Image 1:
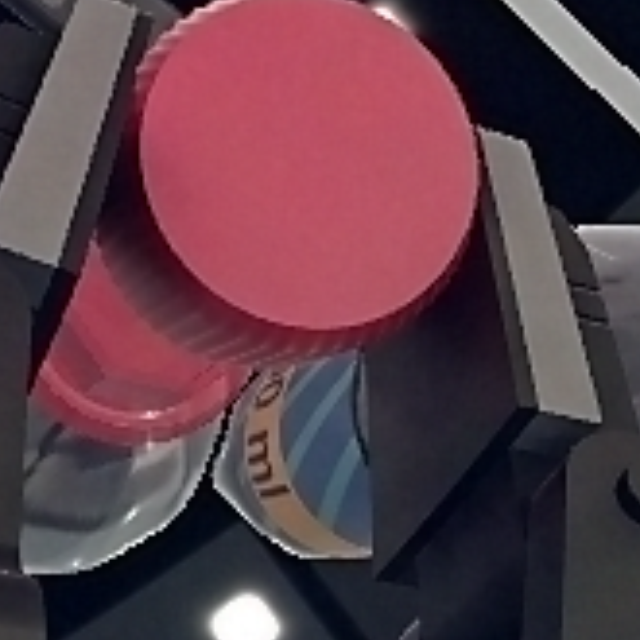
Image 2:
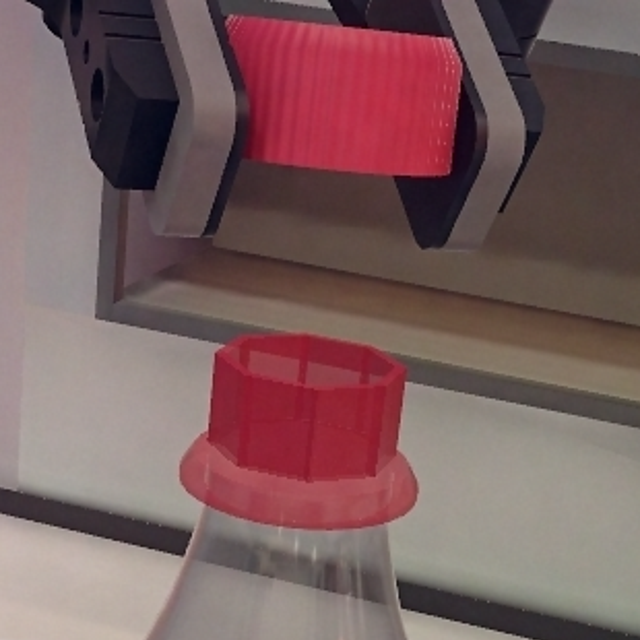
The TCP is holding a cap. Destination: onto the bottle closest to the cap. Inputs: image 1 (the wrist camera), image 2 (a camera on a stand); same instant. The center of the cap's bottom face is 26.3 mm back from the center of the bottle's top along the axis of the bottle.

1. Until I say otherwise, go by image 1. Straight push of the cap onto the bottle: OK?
No. Swing the cap's rear end 3 degrees right and 5 degrees toward the top of the picture, pivoting on its leading end. Move the cap 1.4 mm left. Then push it straight on.
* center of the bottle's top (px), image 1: (168, 282)
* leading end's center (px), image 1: (260, 201)
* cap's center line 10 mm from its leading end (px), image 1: (293, 173)
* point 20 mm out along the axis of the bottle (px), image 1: (223, 230)
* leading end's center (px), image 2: (327, 160)
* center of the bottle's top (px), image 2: (311, 360)
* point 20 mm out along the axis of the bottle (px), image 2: (327, 208)
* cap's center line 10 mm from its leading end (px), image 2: (335, 77)
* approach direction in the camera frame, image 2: [-0.11, 0.93, 0.36]
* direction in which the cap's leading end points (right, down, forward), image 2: [-0.10, 0.96, 0.25]
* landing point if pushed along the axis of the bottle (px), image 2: (307, 363)
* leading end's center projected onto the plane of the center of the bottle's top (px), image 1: (181, 275)
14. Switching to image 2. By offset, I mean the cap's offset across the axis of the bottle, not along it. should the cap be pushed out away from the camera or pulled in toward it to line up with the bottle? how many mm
pushed out away from the camera, 1.6 mm
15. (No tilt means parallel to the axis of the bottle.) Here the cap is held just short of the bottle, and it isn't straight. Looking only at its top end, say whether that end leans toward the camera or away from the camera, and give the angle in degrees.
Away from the camera, 6°
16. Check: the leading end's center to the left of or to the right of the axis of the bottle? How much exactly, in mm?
0.5 mm left
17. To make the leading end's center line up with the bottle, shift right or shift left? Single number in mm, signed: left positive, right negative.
-0.5
